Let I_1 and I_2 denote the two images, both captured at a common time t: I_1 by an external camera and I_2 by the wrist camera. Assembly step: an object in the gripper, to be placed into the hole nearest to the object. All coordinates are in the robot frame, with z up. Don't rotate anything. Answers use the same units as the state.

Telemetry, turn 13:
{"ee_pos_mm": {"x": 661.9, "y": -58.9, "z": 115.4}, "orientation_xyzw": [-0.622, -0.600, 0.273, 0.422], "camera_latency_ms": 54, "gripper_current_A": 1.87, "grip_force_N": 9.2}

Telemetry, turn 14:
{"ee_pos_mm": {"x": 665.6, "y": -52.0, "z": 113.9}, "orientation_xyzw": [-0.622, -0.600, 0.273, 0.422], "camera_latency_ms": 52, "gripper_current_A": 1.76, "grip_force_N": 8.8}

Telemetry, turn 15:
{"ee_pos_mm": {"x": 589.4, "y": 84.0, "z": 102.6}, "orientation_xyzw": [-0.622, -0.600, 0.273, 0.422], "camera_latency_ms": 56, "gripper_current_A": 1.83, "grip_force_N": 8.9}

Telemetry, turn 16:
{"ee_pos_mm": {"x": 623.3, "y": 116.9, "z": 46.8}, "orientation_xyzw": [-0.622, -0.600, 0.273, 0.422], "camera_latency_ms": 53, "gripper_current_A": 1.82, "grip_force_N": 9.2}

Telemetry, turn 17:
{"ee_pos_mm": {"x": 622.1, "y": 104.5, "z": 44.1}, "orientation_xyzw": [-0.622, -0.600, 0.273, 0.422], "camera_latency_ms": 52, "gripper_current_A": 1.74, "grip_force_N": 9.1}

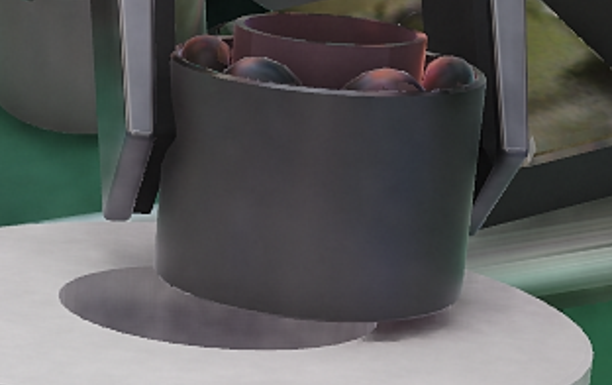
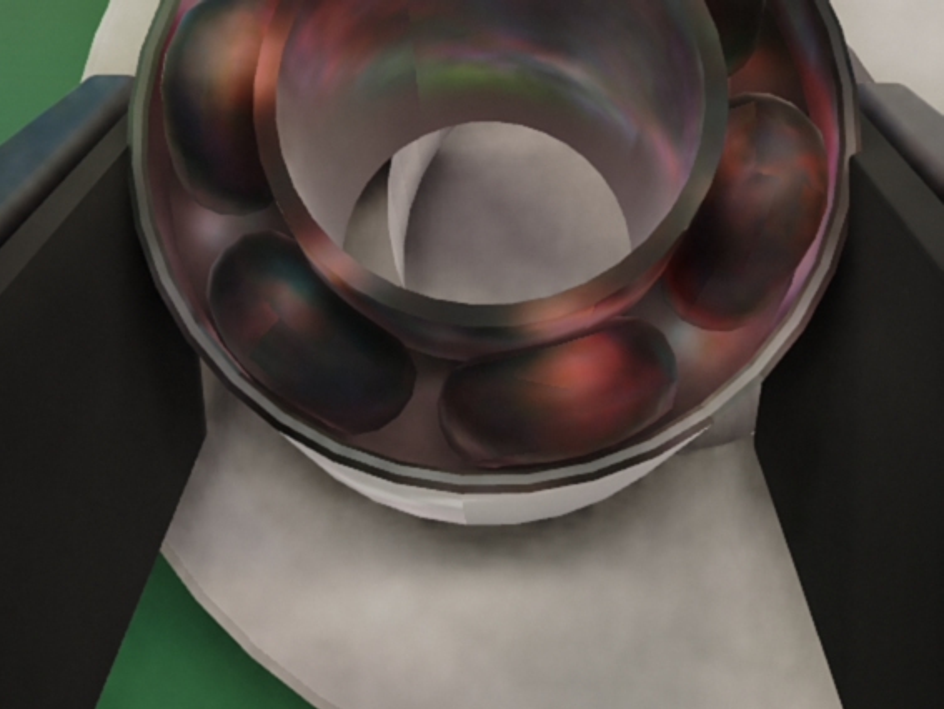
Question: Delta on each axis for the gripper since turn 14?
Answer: {"x": -43.5, "y": 156.5, "z": -69.8}
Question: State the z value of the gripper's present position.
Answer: 44.1 mm
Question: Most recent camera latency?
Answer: 52 ms
